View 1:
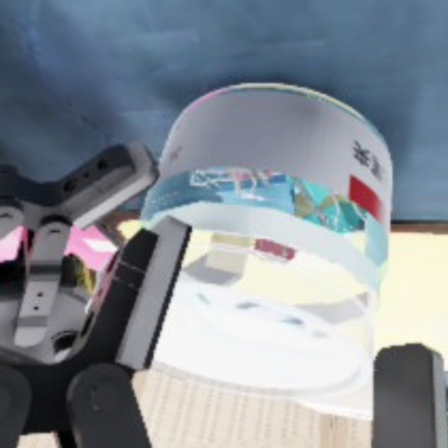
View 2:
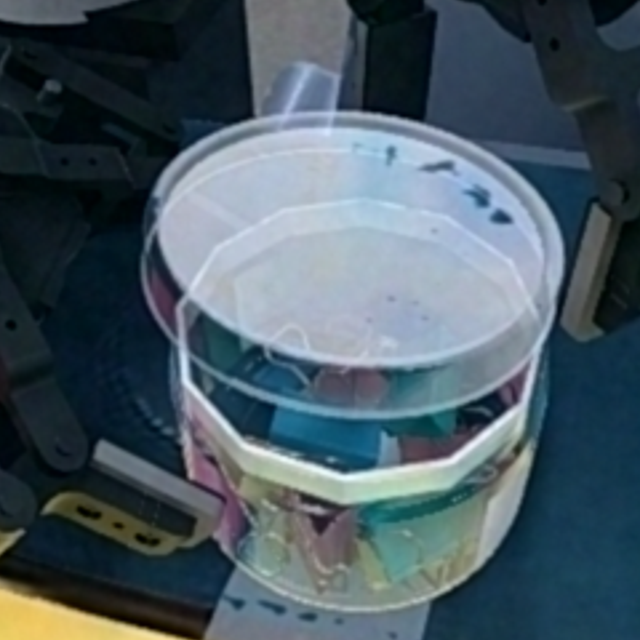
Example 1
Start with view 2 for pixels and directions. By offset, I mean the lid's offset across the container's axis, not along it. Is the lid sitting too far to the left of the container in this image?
Yes

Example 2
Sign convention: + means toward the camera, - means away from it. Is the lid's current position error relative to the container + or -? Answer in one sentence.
The error is -.

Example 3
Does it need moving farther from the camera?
No.

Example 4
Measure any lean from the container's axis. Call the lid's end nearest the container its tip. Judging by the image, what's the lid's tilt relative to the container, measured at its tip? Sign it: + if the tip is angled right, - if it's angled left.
-5°

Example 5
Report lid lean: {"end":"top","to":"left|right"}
{"end":"top","to":"right"}

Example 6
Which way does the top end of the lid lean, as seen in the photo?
Right

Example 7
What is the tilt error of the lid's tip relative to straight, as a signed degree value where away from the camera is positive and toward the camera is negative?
-6°

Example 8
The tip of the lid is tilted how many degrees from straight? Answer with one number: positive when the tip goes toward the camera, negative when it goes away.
+6°
